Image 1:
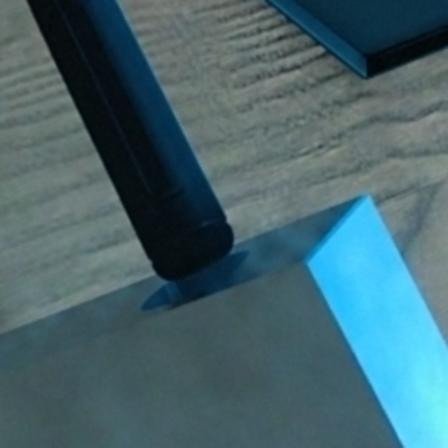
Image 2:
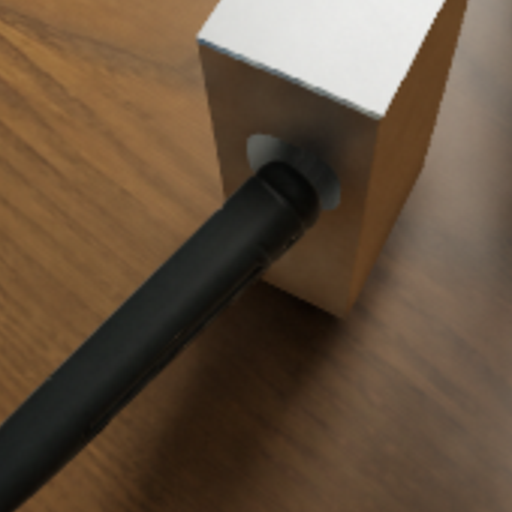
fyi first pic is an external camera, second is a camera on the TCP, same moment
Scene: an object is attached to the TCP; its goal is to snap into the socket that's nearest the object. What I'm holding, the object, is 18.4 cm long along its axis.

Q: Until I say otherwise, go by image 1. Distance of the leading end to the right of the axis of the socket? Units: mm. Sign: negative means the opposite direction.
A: 2

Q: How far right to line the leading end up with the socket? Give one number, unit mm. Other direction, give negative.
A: -2

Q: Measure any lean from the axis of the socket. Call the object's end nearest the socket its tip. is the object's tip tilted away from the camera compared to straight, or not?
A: no

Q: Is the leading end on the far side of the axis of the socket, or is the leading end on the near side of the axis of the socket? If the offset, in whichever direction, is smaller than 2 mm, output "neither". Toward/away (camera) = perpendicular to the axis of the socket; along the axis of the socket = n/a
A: Near side

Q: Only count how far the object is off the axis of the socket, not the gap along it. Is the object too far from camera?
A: No
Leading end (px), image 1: (203, 270)
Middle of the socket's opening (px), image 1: (194, 280)
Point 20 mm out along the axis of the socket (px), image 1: (143, 186)
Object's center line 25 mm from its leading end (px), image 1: (143, 149)
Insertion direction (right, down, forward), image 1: [0.48, 0.85, 0.22]
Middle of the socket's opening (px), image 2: (293, 173)
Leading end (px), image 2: (305, 179)
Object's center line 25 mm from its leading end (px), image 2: (199, 283)
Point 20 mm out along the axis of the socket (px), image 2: (239, 269)
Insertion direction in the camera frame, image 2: [0.49, -0.85, 0.20]
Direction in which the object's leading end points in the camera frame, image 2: [0.71, -0.70, -0.05]
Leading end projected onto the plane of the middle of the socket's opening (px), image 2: (311, 169)
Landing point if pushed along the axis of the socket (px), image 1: (208, 280)
